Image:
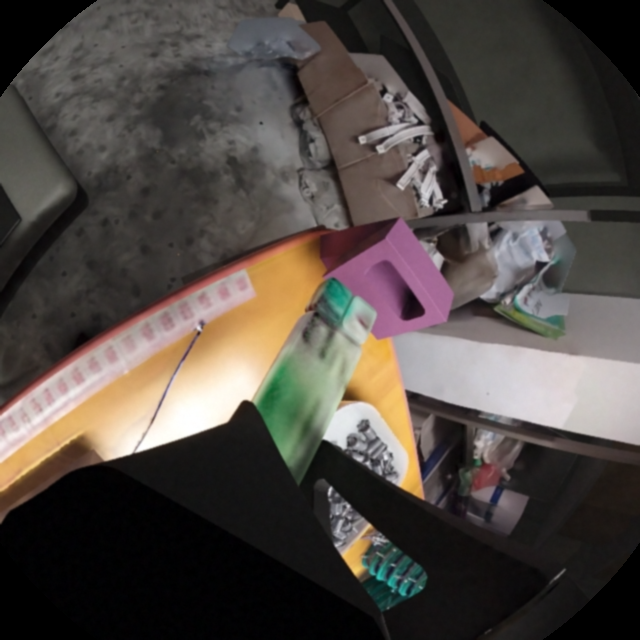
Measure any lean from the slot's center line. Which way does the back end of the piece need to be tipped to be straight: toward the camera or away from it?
The back end needs to be tipped toward the camera.

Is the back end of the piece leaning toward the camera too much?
No

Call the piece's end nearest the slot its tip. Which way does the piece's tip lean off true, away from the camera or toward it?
Toward

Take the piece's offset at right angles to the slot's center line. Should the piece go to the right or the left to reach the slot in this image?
The right

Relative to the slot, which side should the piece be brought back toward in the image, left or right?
Right

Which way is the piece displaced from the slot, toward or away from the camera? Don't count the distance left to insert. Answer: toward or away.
away

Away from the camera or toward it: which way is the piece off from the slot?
away

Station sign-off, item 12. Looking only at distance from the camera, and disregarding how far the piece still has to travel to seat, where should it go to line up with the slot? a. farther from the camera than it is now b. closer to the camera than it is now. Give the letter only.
b

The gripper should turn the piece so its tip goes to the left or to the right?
So the tip goes to the right.

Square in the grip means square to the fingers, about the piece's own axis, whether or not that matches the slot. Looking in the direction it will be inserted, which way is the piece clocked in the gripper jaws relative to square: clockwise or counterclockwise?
Clockwise

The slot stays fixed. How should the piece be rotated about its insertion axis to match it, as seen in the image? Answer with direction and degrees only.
clockwise 3.4 degrees

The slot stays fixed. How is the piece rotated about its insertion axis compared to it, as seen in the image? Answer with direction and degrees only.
counterclockwise 3.4 degrees

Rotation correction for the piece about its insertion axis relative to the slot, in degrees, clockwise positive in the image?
+3.4
